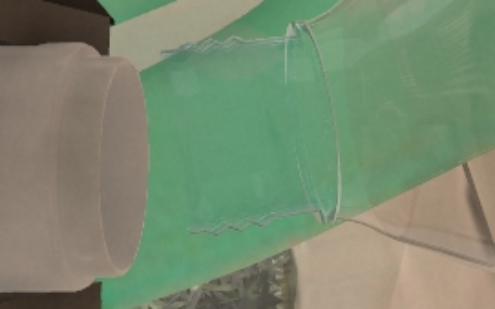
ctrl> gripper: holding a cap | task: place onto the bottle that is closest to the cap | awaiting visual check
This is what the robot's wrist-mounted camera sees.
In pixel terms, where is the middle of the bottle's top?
(191, 140)

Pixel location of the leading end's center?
(126, 165)

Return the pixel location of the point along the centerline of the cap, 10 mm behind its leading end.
(45, 166)

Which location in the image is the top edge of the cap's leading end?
(127, 55)

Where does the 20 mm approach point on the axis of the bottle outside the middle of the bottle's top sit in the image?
(28, 164)

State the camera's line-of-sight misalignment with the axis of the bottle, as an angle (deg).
86°

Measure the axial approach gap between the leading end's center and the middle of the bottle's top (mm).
8.6 mm

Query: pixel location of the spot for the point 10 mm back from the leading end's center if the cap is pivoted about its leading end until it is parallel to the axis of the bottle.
(42, 178)

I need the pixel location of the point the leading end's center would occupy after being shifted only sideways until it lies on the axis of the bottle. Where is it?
(123, 150)

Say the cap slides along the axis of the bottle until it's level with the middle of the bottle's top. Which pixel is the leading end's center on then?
(193, 155)

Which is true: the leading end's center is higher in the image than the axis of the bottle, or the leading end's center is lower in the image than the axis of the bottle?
Lower

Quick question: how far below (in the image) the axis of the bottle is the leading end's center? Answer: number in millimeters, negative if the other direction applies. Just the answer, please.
2.0

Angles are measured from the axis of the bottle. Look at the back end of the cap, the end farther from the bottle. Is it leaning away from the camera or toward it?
Away

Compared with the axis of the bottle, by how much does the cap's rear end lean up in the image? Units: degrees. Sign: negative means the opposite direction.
9

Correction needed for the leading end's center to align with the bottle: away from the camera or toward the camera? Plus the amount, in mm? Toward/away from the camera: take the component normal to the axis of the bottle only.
Hard to tell from this view: probably between 6.0 mm toward and 9.0 mm away. A closer look or another angle would help.

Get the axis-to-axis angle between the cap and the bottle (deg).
16°
